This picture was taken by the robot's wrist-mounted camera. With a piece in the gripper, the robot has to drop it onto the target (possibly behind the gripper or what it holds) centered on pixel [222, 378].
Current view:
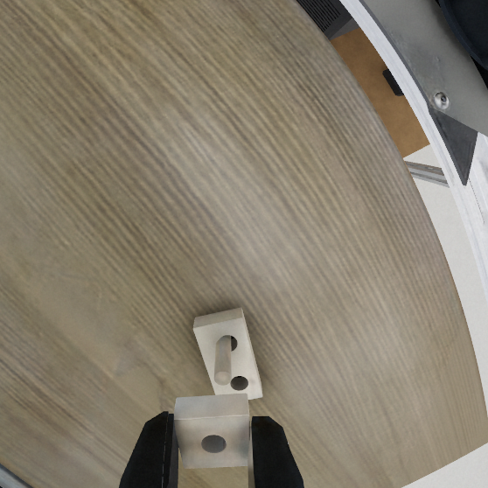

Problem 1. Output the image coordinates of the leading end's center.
[214, 420]
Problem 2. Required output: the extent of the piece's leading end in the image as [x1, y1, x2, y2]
[176, 392, 249, 446]
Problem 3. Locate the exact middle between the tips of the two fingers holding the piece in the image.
[213, 430]
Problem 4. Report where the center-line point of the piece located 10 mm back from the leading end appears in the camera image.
[214, 436]
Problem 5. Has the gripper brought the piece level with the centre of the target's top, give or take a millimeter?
No
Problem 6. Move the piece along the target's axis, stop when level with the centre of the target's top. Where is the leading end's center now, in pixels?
[216, 378]
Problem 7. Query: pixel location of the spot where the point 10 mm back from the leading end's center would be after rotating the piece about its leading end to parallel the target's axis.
[214, 436]
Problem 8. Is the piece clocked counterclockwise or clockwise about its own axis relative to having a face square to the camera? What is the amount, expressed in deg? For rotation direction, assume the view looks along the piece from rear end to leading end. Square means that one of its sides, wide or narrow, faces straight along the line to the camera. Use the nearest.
7 deg counterclockwise
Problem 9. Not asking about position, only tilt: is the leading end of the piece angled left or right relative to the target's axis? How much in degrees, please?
1 deg left
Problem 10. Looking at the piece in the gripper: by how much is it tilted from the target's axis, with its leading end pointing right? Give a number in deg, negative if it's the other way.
-1
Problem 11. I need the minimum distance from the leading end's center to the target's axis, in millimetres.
3.2
